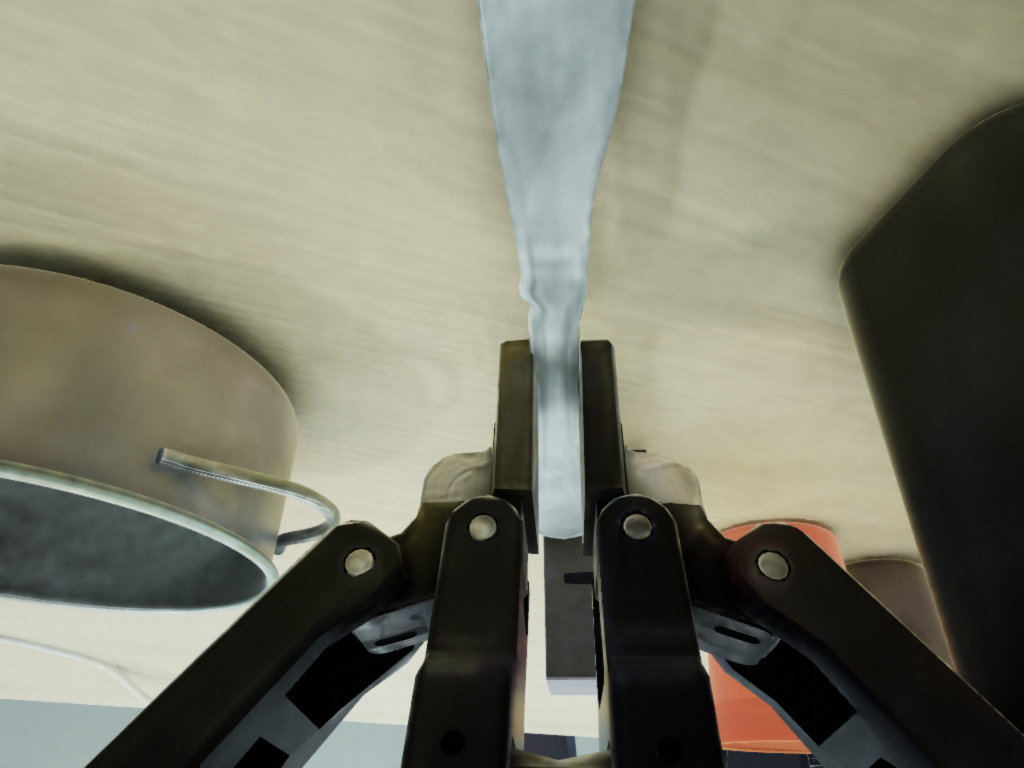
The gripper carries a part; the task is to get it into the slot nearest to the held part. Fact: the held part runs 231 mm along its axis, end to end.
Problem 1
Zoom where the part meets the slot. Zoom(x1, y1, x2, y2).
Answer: zoom(450, 400, 670, 620)
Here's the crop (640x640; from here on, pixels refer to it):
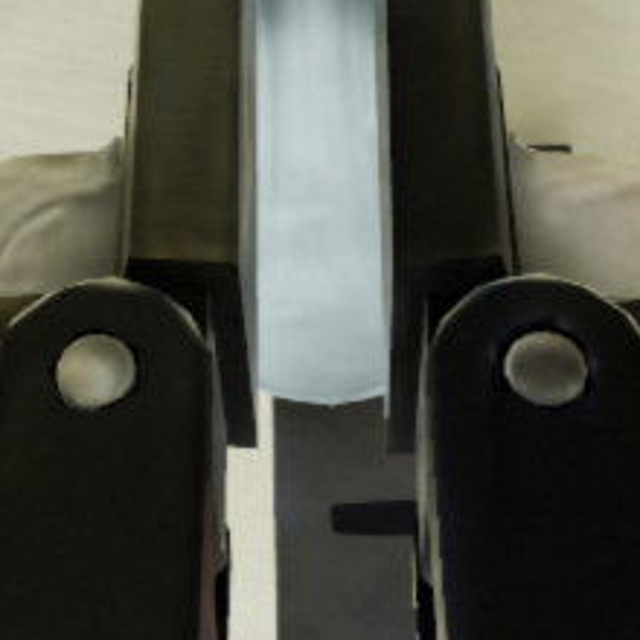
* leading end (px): x=329, y=394
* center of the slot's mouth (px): x=426, y=517
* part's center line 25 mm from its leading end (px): x=326, y=288
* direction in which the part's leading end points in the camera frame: [0.08, 0.60, 0.80]
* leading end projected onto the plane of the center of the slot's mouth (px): x=331, y=426
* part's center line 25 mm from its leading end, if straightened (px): x=323, y=304

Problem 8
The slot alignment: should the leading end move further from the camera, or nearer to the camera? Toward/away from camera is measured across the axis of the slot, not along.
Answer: nearer

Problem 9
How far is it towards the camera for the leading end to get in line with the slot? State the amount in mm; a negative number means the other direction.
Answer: 9.8

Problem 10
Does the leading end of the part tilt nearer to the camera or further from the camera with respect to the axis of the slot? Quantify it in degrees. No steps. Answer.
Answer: 4° nearer
